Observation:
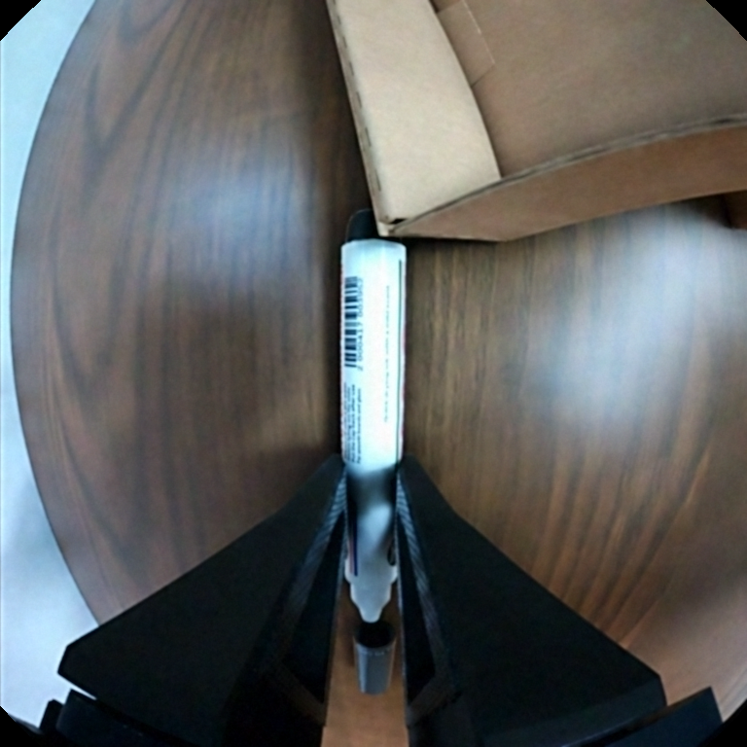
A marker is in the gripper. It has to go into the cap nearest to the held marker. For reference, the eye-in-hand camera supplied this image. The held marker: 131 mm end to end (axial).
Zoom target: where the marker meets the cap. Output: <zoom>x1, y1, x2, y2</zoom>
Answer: <zoom>320, 580, 420, 680</zoom>
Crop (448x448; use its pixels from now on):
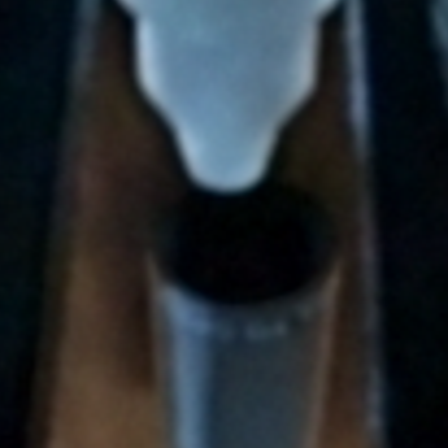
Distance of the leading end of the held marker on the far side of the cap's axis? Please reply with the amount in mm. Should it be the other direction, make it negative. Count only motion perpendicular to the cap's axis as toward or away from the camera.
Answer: -0.5
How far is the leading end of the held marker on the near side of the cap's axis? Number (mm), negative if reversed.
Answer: 0.5
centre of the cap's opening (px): (244, 239)
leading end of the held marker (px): (226, 215)
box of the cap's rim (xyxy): [161, 182, 328, 300]
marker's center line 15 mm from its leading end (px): (227, 92)
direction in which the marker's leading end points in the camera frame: [-0.01, 0.99, 0.13]
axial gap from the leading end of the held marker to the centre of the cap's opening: 4.0 mm
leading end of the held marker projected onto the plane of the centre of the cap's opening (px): (226, 243)
